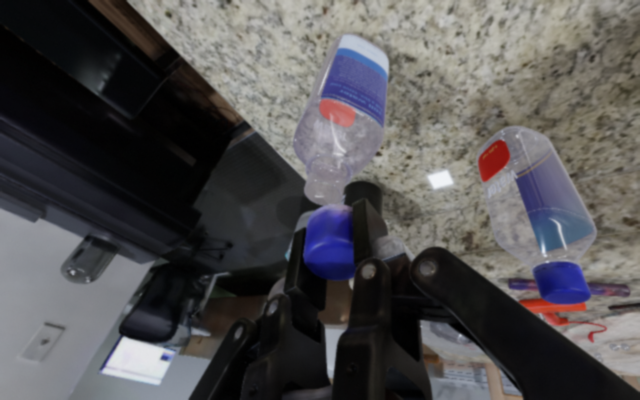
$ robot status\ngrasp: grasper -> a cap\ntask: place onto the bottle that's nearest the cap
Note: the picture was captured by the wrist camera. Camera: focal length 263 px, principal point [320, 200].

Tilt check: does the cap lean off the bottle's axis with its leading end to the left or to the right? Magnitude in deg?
6 deg left
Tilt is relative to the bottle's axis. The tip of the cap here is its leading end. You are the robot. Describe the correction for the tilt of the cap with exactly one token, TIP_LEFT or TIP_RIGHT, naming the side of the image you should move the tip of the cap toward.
TIP_RIGHT
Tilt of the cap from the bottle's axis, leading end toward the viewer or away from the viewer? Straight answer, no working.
away
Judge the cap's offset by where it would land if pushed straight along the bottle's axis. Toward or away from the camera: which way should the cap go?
Away from the camera
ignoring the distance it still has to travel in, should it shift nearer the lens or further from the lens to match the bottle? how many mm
further from the lens, 15.3 mm
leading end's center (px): [336, 226]
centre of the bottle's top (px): [323, 193]
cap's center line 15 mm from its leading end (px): [336, 249]
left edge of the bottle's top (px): [303, 189]
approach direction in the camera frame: [0.19, -0.77, 0.61]
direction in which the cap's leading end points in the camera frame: [0.07, -0.61, 0.79]
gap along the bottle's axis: 32.0 mm
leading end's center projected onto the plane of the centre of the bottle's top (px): [345, 181]
